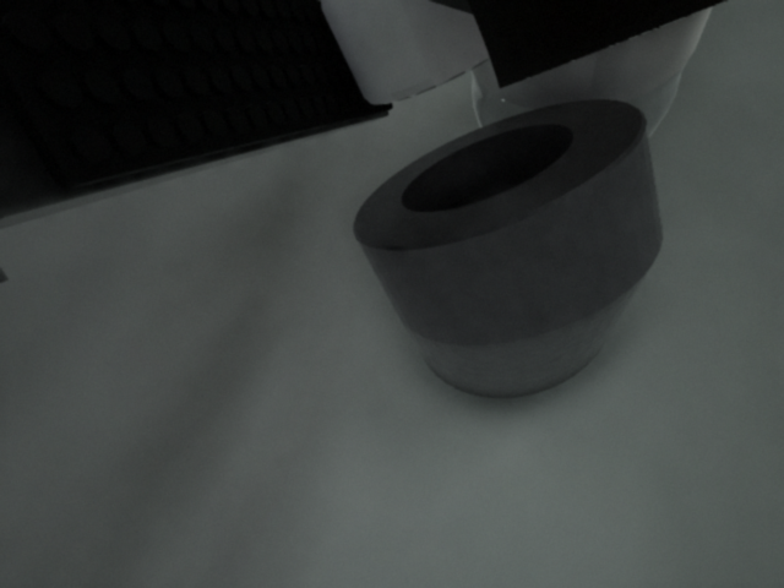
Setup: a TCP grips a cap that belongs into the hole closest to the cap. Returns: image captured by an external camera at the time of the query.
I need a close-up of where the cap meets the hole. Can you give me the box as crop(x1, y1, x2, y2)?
crop(280, 0, 620, 340)
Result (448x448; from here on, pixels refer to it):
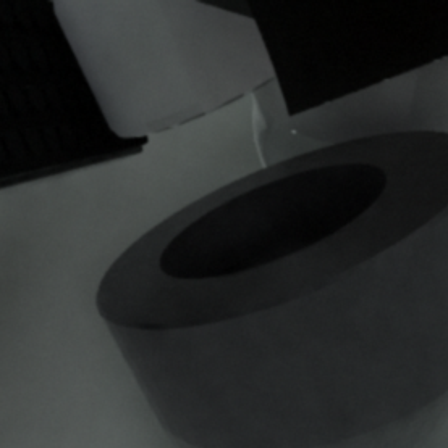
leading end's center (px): (223,83)
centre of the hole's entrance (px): (264,218)
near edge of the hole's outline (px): (278,259)
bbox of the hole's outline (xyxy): [159, 163, 386, 278]
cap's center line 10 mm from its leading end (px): (195,5)
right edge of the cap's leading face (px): (341,24)
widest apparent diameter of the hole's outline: 243 px
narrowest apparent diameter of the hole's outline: 74 px
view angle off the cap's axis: 81°
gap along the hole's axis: 21 mm
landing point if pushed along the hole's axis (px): (271,221)
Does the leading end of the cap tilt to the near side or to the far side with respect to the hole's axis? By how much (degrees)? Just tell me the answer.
far side, 3°
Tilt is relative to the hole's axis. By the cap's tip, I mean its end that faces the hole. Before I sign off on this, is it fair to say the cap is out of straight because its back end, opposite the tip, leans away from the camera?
No
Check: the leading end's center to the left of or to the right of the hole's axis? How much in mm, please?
right, 1 mm
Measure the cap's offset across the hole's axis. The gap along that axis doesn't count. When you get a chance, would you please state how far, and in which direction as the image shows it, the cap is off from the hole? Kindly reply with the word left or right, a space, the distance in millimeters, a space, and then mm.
right 1 mm
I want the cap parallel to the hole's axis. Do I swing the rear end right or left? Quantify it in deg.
right, 1°
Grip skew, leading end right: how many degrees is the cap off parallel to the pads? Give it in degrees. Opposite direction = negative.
0
